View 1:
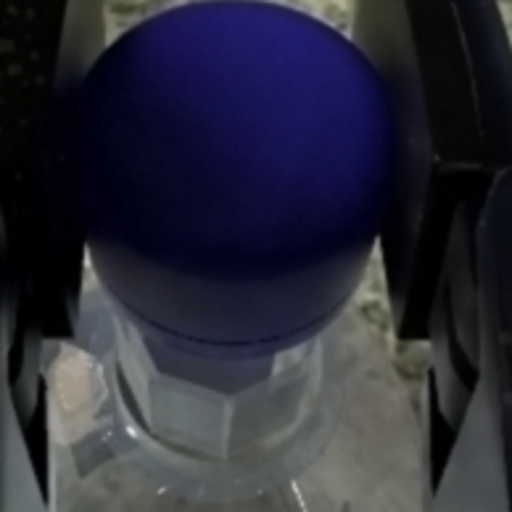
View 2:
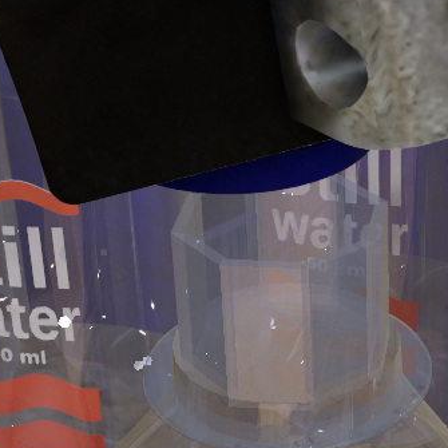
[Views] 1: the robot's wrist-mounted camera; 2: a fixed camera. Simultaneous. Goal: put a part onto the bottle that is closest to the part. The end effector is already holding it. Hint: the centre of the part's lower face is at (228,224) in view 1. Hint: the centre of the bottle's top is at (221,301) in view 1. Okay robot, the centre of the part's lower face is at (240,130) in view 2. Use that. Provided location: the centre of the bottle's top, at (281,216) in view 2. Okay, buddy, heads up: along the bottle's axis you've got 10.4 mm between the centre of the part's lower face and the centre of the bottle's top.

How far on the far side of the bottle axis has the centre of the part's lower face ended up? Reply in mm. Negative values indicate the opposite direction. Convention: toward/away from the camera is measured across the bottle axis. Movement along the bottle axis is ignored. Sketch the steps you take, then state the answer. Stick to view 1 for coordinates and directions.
View 1: lower end at (228,224), bottle at (221,301)
View 2: lower end at (240,130), bottle at (281,216)
Let g be the gap along the axis, d the offset away from view 1's camera, and s the offset to the right in view 1
s ≈ 0.0 mm
In view 1 it looks 7.8 mm out along the axis: 0.42 g + 0.91 d = 7.8
In view 2 it looks 9.1 mm out along the axis: 0.89 g - 0.03 d + 0.46 s = 9.1
Solving: g = 10.4 mm, d = 3.8 mm
=> 3.8
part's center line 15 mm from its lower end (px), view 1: (233,142)
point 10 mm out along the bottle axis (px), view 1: (225,259)
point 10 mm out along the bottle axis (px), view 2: (277,132)
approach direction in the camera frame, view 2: [0.02, 0.87, 0.49]
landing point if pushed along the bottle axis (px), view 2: (245,219)
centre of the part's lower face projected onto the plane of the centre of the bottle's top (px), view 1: (224,270)
